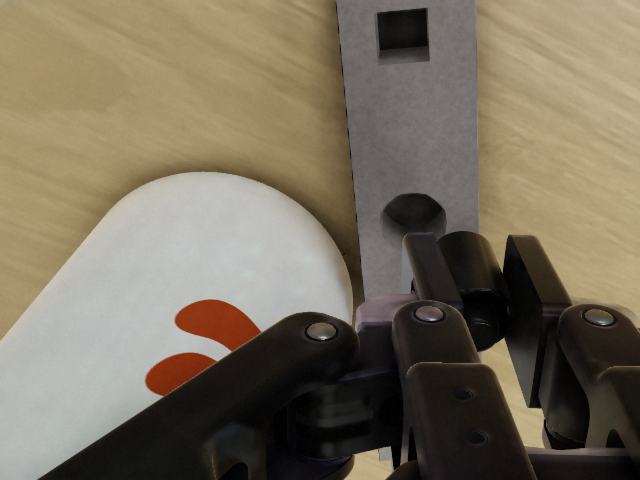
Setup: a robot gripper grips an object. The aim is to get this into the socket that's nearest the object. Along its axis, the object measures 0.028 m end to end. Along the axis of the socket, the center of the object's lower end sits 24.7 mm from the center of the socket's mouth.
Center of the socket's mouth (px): (413,223)
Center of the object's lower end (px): (460,256)
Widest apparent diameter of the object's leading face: 66 px
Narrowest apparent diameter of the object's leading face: 51 px
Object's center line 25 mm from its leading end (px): (474,328)
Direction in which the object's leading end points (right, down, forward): [0.03, -0.60, 0.80]
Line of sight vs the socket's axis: 26°
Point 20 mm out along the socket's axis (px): (414,258)
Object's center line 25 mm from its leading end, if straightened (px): (468,312)
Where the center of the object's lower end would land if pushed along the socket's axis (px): (454,213)
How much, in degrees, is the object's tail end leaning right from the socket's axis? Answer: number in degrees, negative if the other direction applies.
2
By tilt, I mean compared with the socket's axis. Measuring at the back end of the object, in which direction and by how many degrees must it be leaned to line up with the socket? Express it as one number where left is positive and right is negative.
+2°
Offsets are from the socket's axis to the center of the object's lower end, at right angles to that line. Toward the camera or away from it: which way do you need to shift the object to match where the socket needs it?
Away
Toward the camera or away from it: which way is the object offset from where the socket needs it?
Toward
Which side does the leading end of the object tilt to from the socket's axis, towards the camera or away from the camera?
Towards
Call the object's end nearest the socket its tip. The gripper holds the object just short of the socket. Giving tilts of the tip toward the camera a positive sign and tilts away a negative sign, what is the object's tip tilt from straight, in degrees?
+10°
